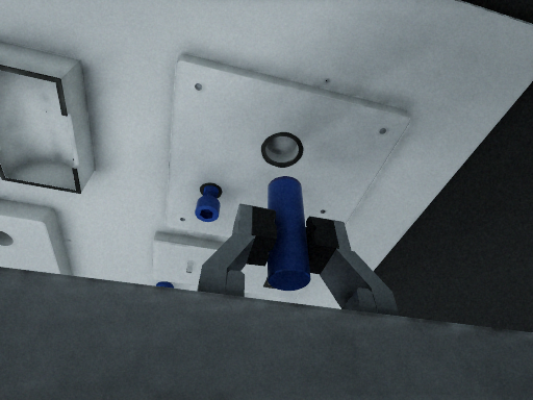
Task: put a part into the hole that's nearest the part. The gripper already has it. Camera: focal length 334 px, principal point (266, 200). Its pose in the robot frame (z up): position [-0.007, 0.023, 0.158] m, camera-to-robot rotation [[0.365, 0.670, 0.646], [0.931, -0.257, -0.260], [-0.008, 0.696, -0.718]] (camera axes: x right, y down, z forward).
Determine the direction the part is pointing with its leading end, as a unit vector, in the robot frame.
[-0.05, 0.01, -1.00]
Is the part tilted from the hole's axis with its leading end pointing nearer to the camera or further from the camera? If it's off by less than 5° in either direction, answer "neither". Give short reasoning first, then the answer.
Leading end at (284, 187)
30 mm back along its center line: (286, 238)
If it were straight, that would be at (286, 236)
The difference has a component of 2.3 px further from the camera
At about 1.54 px/mm, that's 2.3 / 1.54 = 1.5 mm
Its back end leans asin(1.5 / 30) = 3° that way, so its leading end points nearer to the camera
Final answer: neither
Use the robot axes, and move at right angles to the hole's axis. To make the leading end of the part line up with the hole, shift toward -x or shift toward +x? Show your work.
Move to the right ≈ -0.4 mm, along [0.30, 0.95, 0.00]
Move further from the camera ≈ -5.0 mm, along [0.95, -0.30, 0.00]
x: -0.4 × 0.3 + -5.0 × 0.95 = -4.9 mm
Final answer: -x
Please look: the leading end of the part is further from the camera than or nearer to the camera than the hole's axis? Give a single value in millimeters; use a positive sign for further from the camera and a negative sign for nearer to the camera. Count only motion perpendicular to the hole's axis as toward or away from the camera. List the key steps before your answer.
Leading end at (284, 187), hole at (282, 150)
Gap along the axis ≈ 23.4 mm
Pushed straight in, it lands at (283, 158)
Its miss has a component of 7.7 px further from the camera
Scale that way ≈ 1.56 px/mm
Offset = 7.7 / 1.56 = 4.9 mm
Final answer: +4.9
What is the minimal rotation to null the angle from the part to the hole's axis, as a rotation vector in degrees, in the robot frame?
[-1, -3, 0]
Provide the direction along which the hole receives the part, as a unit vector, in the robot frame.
[0.00, 0.00, -1.00]
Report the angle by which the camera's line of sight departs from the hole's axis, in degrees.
36°
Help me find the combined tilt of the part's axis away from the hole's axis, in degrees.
3°
